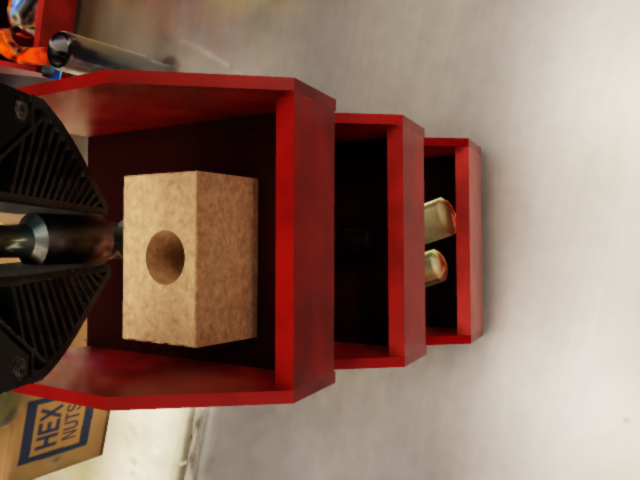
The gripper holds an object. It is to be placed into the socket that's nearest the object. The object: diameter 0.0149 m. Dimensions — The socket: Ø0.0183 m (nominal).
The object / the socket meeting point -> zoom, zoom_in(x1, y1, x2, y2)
zoom_in(0, 70, 320, 390)
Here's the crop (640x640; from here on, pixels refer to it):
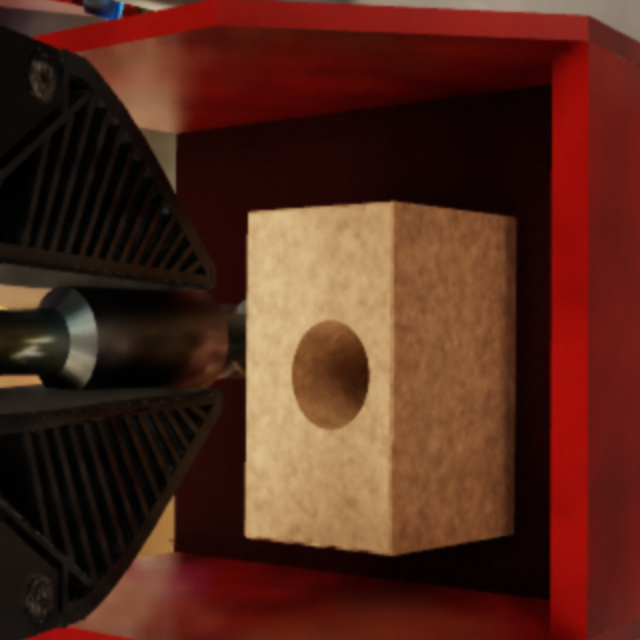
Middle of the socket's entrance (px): (329, 375)
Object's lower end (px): (194, 339)
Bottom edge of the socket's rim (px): (329, 430)
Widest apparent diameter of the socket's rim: 110 px
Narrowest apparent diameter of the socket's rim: 77 px
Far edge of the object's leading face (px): (161, 340)
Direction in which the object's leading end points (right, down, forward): [0.54, -0.01, 0.84]
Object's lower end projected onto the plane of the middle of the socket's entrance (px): (340, 341)
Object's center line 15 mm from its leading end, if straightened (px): (105, 339)
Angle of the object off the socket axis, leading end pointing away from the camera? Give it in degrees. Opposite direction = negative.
0
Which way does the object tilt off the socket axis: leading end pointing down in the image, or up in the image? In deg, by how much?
1 degree up
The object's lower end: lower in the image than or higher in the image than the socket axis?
Higher
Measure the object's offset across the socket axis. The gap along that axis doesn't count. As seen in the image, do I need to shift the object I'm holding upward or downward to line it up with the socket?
downward
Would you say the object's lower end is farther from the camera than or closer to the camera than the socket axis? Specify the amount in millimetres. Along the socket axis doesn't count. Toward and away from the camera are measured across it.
2.7 mm closer
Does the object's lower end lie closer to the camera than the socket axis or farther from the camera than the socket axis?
Closer
